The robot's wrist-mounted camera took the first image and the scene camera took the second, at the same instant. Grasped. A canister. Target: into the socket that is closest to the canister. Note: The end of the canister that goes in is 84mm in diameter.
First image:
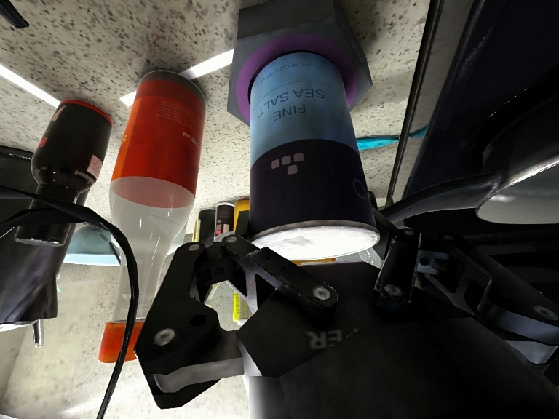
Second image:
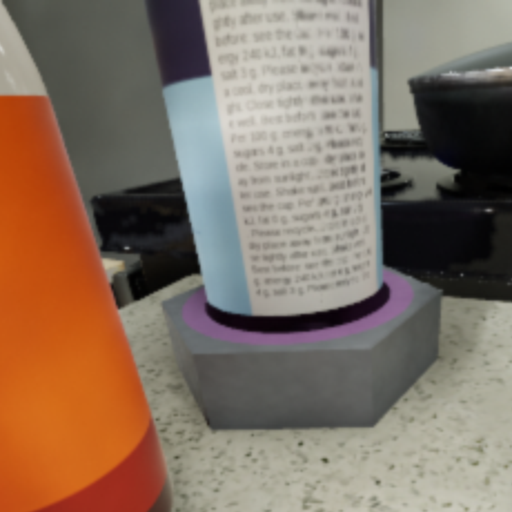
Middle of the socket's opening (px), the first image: [295, 99]
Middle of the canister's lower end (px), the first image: [296, 100]
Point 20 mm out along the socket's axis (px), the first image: [296, 115]
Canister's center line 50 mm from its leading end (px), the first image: [301, 143]
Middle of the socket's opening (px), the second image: [298, 295]
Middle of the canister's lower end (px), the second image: [295, 285]
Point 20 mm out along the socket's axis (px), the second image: [293, 253]
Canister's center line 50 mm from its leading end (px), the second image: [282, 171]
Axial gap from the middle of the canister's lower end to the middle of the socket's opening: 4.1 mm
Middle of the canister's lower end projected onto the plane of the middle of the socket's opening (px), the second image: [296, 294]
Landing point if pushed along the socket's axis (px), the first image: [296, 97]

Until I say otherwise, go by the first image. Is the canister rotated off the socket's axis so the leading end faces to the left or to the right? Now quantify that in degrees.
Left, 2°

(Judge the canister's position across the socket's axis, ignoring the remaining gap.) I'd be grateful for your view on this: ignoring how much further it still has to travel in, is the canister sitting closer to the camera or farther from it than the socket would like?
closer

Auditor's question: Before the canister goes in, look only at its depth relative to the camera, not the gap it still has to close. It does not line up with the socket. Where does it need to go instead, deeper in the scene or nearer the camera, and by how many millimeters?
Deeper in the scene, 2.0 mm

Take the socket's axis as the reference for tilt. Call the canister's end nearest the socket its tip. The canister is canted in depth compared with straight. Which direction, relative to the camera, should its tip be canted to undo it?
Toward the camera
